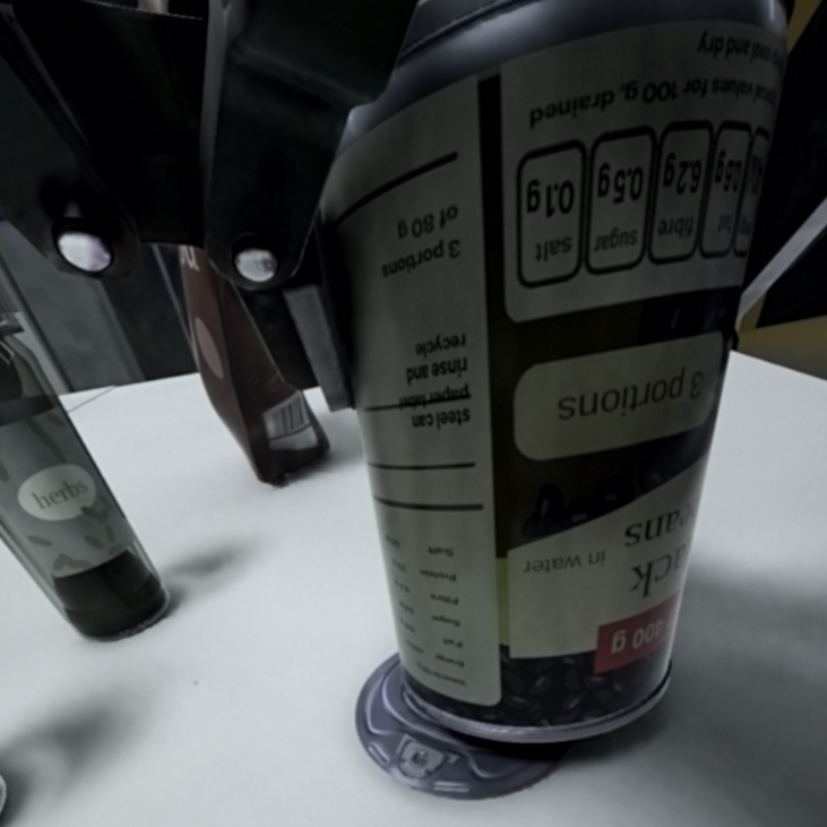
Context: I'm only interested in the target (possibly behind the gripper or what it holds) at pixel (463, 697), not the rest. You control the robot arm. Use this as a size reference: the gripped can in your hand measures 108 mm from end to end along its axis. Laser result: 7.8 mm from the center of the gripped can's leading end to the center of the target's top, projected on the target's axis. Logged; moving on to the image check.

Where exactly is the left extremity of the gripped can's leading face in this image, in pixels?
(402, 666)
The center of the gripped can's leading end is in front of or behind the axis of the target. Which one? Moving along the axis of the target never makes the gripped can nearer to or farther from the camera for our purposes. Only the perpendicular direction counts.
Behind
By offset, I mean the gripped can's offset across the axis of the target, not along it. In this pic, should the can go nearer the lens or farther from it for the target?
Nearer
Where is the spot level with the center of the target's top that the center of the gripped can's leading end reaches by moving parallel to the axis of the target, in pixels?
(524, 680)
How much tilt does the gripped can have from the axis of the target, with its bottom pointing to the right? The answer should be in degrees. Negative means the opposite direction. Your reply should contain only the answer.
2
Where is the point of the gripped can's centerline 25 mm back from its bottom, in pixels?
(525, 579)
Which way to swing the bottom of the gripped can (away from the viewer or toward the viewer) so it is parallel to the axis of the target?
Away
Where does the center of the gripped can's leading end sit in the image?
(525, 660)
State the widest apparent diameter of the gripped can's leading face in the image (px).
268
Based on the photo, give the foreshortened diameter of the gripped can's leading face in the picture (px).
137
